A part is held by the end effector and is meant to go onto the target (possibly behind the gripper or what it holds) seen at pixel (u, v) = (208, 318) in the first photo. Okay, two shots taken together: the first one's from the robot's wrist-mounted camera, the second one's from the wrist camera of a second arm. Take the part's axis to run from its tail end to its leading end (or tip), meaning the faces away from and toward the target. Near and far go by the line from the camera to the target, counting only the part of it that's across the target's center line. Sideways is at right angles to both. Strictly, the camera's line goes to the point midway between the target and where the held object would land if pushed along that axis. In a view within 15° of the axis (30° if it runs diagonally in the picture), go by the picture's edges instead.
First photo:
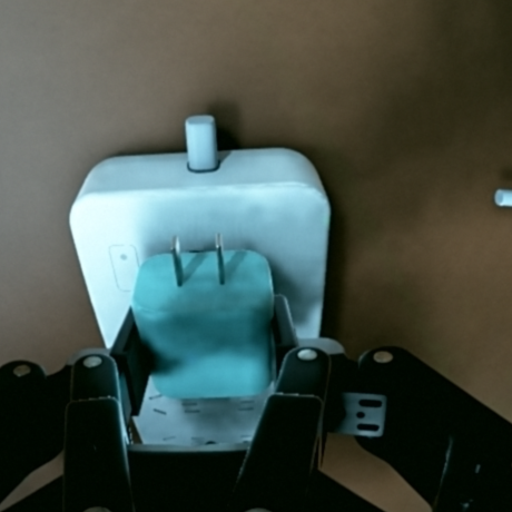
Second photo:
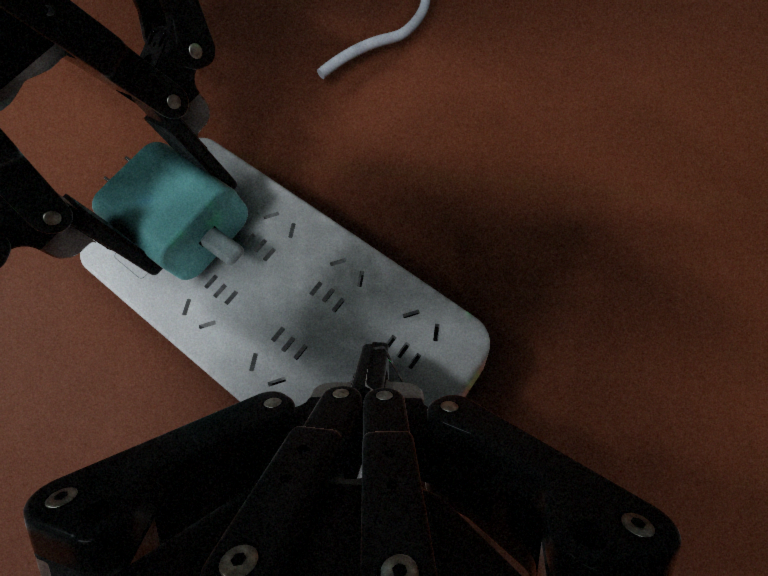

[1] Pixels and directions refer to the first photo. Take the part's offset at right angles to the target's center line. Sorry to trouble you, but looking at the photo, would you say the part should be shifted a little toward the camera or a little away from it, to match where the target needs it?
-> away
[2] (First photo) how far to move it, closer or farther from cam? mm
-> farther, 13.9 mm
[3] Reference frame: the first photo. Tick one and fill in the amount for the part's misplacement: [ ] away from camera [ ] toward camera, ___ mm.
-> Toward camera, 13.9 mm
